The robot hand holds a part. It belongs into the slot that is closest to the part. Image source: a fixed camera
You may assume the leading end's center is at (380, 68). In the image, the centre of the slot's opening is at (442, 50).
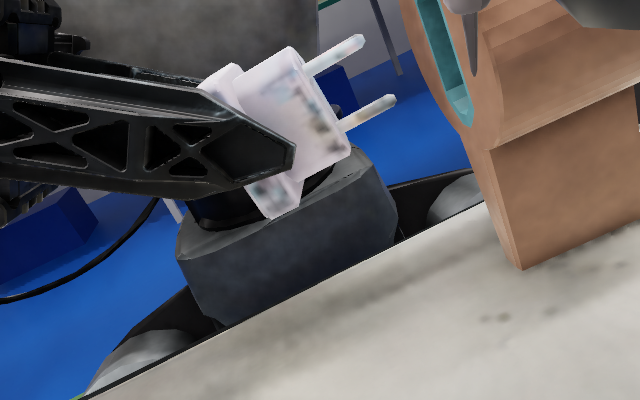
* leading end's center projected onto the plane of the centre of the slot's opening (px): (429, 45)
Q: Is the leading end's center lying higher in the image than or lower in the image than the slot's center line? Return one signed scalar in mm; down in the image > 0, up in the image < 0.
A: -3
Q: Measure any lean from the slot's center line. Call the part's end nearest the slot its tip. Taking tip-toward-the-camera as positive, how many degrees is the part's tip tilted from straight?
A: 14 degrees
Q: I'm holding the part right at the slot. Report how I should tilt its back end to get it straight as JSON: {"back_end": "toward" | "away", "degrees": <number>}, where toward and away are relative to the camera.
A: {"back_end": "toward", "degrees": 14}
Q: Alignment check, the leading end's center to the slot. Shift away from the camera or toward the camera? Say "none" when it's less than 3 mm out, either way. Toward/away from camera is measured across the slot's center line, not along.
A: toward
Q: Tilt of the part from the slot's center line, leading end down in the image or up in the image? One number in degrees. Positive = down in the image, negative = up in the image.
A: -4
